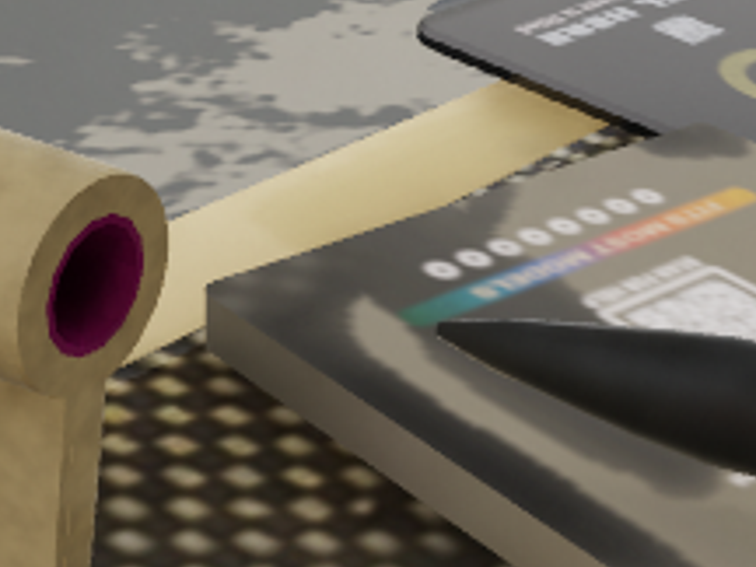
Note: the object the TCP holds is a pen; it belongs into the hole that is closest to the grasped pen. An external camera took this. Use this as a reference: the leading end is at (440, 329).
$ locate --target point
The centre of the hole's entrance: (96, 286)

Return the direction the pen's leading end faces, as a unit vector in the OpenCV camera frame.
[-0.92, -0.21, 0.32]
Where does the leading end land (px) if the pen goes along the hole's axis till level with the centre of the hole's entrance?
(98, 212)
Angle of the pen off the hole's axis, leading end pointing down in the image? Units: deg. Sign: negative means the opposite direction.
3.9
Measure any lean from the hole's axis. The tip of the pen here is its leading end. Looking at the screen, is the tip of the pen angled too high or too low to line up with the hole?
Too low
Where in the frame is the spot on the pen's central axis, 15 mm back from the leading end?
(625, 376)
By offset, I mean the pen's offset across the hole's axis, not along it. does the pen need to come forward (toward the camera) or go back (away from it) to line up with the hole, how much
back, 3 mm
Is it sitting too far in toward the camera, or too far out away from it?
Too far in toward the camera
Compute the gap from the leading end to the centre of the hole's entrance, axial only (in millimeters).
30
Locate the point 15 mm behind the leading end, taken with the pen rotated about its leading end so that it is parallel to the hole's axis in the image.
(627, 392)
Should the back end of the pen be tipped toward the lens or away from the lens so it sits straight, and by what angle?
Away from the lens, 4.5°
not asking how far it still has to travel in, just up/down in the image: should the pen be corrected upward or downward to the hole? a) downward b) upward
a
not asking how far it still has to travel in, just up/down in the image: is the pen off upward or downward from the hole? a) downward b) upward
b
